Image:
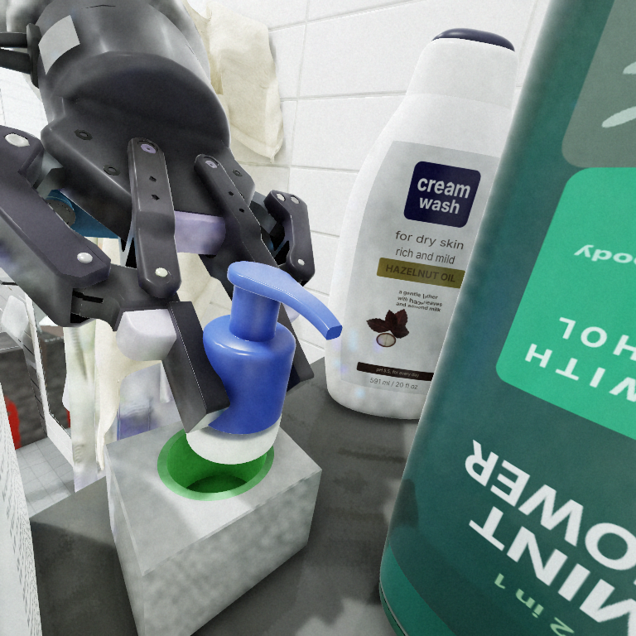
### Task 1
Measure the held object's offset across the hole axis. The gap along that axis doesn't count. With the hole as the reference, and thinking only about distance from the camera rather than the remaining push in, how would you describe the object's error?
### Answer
Further from the camera than the target
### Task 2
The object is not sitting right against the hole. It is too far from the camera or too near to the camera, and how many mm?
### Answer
Too far from the camera, by 4.8 mm.
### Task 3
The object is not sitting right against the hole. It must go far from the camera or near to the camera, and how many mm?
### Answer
Near to the camera, by 4.8 mm.
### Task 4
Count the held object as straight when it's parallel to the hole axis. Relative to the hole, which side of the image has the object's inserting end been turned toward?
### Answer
Left
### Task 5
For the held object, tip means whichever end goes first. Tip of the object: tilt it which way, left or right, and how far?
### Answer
4° to the right
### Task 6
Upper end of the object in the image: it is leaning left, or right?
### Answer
right
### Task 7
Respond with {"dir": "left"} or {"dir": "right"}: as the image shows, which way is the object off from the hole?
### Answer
{"dir": "right"}
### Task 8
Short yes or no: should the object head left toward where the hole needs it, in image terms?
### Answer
Yes
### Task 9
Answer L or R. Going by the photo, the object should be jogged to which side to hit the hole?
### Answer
L
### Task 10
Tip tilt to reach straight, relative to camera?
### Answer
4° toward the camera.
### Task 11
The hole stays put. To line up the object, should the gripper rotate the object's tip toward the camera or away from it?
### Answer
Rotate the tip 4° toward the camera.
